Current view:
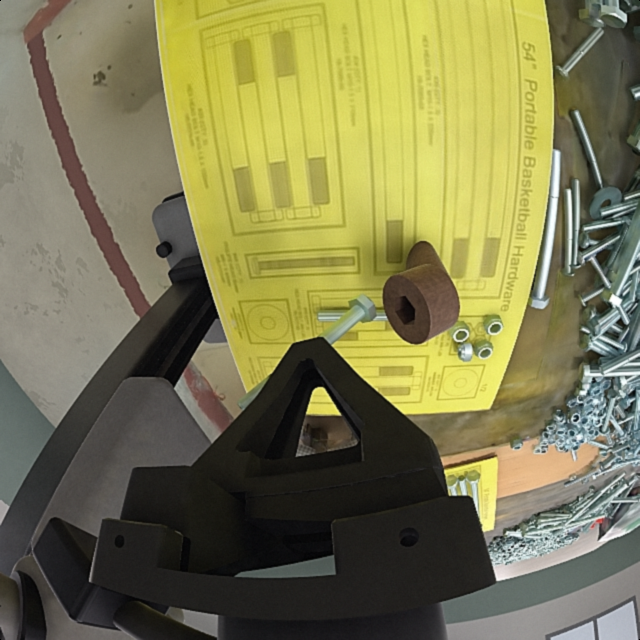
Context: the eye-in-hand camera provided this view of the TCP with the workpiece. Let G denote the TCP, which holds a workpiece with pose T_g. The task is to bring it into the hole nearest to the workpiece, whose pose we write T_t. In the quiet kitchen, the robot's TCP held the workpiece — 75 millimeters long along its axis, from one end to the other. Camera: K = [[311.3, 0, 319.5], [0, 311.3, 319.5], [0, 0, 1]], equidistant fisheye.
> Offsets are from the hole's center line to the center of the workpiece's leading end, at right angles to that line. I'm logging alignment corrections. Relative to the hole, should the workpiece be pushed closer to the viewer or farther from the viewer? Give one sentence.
It should be pushed closer to the viewer.
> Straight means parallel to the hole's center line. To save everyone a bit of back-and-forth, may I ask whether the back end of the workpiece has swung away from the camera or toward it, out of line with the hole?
Toward
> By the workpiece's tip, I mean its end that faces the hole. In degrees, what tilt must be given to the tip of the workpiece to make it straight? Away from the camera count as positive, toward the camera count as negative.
-4°
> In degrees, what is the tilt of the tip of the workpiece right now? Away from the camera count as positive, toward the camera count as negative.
+4°
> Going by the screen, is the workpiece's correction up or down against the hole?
The correction is down on the screen.
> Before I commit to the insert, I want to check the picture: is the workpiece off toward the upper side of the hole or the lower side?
It's off toward the upper side in the picture.
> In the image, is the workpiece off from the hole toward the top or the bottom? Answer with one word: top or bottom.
top
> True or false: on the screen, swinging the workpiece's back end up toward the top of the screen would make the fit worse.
False
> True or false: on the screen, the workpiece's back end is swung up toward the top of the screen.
False
